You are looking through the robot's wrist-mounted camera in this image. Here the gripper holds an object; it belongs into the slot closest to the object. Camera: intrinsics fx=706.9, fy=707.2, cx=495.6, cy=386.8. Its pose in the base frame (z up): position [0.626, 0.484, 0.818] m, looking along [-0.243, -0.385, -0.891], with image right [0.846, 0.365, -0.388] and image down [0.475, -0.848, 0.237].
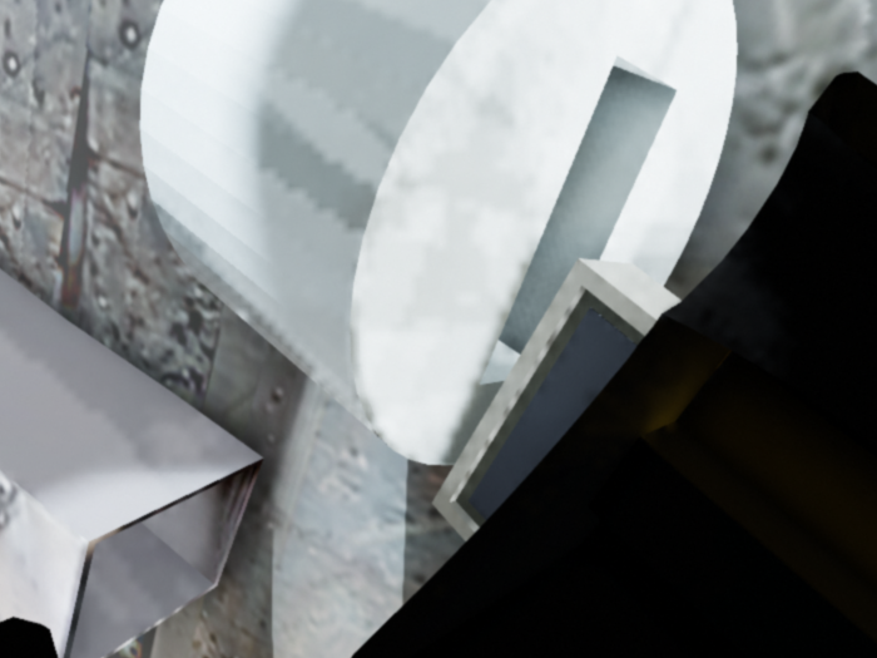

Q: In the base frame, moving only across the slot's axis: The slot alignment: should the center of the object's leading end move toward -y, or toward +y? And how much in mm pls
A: 20 mm +y
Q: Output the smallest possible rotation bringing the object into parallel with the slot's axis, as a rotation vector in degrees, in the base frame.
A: [-2, 0, 7]
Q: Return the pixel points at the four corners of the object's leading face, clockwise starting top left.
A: (577, 258), (632, 263), (492, 482), (431, 503)
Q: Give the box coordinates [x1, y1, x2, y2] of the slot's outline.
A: [479, 55, 677, 384]
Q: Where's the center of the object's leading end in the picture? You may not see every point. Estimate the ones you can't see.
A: (528, 387)
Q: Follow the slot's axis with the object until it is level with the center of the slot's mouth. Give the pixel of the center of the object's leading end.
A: (504, 370)
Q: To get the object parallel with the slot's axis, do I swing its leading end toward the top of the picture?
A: no
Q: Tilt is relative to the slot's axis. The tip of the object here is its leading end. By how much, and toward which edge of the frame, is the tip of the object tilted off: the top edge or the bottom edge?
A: 7° toward the top edge
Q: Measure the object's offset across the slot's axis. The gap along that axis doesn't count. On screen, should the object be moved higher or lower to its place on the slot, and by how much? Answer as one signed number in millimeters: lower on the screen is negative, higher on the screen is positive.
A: +20 mm
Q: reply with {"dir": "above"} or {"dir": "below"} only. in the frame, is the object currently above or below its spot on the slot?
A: {"dir": "below"}
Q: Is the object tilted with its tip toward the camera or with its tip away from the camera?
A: It's tilted 2° with its tip toward the camera.
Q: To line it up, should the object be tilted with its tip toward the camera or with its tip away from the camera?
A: Tilt it 2° with its tip away from the camera.
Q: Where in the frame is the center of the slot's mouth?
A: (576, 239)
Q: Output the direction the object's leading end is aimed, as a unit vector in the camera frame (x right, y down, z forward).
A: [-0.65, -0.63, 0.42]
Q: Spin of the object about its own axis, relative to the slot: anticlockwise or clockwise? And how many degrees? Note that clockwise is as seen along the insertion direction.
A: 0°
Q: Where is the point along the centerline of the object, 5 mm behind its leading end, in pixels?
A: (554, 411)
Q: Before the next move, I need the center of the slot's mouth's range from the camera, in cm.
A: 9.6 cm
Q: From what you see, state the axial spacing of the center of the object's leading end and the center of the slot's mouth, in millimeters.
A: 5
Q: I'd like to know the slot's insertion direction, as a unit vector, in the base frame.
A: [-0.96, 0.00, -0.26]
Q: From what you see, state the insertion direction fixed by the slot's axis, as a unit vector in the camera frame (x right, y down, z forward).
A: [-0.71, -0.52, 0.47]
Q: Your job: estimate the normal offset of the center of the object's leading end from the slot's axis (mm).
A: 20
